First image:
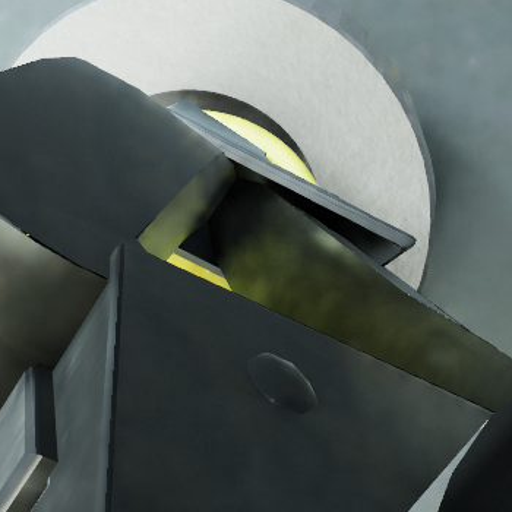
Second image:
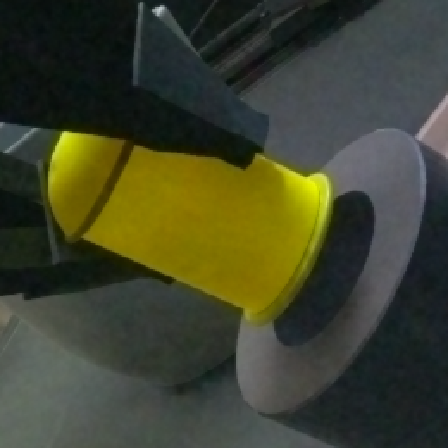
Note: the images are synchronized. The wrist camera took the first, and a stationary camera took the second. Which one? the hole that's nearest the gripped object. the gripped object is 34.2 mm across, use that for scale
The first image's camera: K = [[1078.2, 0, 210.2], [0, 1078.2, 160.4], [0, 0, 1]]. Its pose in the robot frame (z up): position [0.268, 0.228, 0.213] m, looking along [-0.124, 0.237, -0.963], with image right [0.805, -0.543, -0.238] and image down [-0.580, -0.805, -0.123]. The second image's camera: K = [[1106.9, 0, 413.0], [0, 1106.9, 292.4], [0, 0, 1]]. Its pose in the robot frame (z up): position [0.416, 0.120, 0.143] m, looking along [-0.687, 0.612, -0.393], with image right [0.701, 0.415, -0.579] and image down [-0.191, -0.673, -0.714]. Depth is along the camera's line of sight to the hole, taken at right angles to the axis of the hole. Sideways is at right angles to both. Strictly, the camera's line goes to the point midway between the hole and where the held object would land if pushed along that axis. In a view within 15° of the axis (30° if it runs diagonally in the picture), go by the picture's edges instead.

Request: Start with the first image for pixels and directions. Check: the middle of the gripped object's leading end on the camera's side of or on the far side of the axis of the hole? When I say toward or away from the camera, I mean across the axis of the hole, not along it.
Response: camera's side
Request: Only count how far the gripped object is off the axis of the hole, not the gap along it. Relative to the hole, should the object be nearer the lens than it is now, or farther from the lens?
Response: Farther
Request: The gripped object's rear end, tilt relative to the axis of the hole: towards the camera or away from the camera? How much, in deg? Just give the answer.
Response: away, 4 degrees
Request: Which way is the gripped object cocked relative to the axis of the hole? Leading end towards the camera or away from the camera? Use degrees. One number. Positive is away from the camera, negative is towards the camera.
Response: -4
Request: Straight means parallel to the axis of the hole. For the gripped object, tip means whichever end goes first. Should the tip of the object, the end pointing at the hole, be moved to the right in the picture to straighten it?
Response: No
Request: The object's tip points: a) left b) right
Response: b
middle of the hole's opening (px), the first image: (192, 217)
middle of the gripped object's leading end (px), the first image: (202, 235)
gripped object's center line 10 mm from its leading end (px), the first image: (185, 262)
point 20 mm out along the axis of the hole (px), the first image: (166, 263)
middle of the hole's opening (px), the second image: (321, 267)
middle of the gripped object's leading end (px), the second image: (290, 251)
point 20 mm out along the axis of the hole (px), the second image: (241, 225)
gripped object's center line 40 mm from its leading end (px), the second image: (109, 164)
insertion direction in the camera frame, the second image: [0.77, 0.41, 0.49]
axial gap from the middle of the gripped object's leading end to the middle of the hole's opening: 9.2 mm
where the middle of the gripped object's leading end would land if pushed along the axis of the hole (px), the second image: (326, 269)
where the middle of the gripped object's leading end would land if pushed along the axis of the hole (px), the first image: (212, 215)
